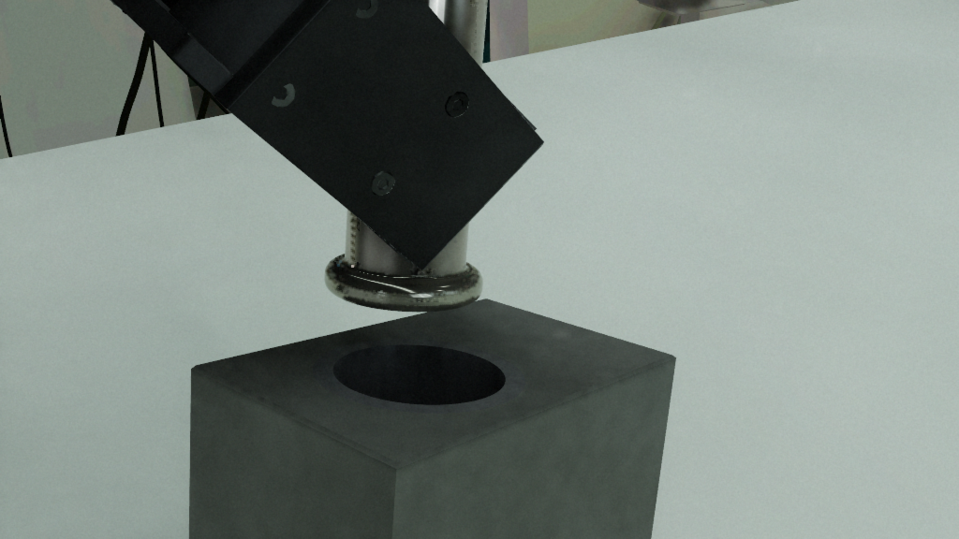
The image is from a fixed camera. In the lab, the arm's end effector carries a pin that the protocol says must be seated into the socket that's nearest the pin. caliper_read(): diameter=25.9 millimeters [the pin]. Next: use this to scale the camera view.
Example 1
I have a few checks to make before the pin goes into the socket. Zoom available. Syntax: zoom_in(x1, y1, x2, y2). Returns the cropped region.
zoom_in(250, 199, 590, 539)
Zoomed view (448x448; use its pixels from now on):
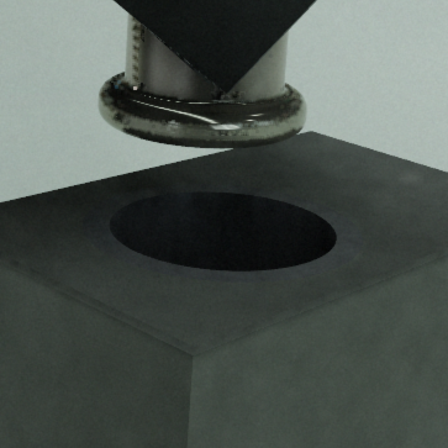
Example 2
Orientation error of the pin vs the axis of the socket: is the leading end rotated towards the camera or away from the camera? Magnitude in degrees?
Towards, 0.2°
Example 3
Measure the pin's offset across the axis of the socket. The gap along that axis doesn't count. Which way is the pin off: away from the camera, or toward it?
away
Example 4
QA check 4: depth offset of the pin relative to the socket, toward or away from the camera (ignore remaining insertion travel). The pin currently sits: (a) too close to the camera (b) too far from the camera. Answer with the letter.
b
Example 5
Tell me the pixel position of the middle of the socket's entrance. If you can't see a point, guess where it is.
(223, 228)
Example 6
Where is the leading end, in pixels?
(202, 122)
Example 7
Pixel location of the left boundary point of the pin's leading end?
(98, 115)
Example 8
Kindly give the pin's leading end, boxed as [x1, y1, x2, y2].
[97, 97, 304, 152]
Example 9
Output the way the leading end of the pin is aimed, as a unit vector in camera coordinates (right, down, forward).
[-0.08, 0.97, 0.23]
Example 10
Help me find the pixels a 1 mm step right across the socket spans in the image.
8.4
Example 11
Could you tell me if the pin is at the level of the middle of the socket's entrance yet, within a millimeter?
No
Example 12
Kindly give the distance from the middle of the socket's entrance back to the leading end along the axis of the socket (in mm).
10.2 mm
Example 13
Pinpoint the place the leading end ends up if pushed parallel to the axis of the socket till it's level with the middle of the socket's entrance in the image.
(197, 200)
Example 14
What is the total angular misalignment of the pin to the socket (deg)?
0.2°
